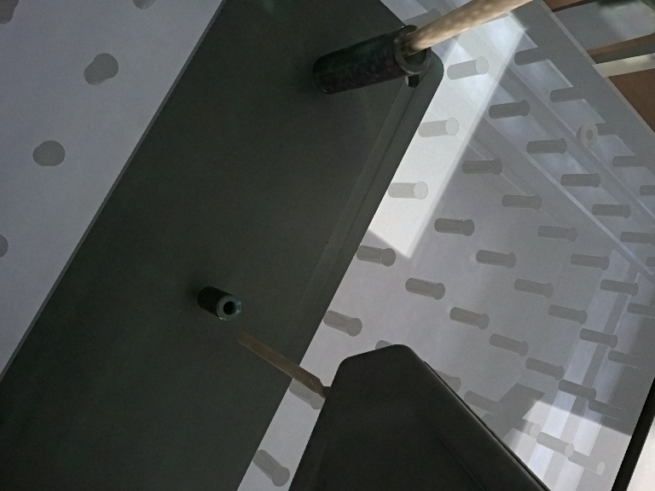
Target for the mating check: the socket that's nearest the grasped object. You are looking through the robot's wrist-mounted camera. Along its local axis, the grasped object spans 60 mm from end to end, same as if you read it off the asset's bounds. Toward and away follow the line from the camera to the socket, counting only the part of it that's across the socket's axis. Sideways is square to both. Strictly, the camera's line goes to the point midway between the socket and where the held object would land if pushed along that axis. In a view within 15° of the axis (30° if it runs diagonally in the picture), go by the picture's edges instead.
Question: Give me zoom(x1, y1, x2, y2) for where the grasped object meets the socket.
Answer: zoom(140, 220, 330, 410)
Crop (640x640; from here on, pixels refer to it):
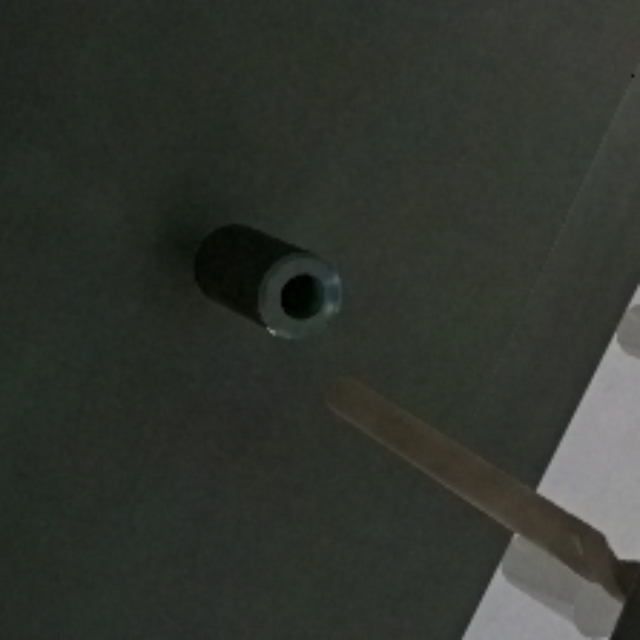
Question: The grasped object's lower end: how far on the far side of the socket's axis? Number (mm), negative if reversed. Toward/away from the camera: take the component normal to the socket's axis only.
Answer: -5
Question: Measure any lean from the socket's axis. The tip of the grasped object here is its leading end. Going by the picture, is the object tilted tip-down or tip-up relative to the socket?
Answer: tip-up
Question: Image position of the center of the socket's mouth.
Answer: (302, 297)
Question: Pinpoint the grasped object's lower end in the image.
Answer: (341, 393)
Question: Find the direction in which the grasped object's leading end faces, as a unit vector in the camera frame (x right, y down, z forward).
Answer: [-0.51, -0.12, 0.85]
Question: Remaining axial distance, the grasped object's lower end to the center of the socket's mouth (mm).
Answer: 23 mm
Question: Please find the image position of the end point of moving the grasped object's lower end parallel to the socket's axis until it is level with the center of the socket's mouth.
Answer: (212, 322)
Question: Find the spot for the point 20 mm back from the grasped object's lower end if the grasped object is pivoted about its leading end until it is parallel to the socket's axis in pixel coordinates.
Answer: (488, 474)
